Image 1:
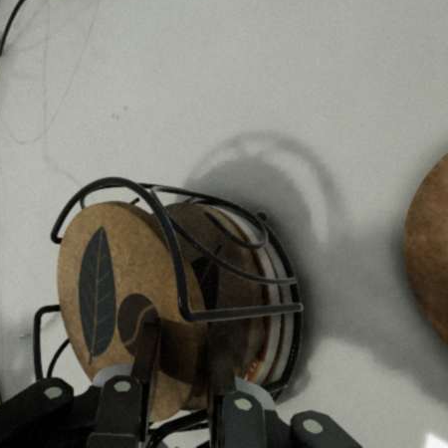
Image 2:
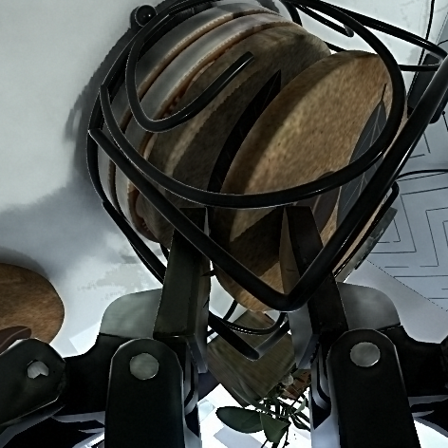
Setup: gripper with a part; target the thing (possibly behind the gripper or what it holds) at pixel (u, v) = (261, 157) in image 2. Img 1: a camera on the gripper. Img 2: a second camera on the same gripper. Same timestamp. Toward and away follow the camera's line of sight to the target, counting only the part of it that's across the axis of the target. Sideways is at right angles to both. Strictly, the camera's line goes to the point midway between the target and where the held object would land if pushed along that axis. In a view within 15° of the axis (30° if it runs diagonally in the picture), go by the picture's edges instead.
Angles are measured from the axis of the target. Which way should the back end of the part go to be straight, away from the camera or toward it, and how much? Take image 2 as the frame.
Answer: Away from the camera, 15.9 degrees.

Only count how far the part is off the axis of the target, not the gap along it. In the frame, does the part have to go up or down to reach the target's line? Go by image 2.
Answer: It has to go down in the frame.

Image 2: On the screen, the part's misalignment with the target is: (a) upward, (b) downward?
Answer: (a) upward

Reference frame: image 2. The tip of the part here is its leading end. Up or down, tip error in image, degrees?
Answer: Down 4.9°
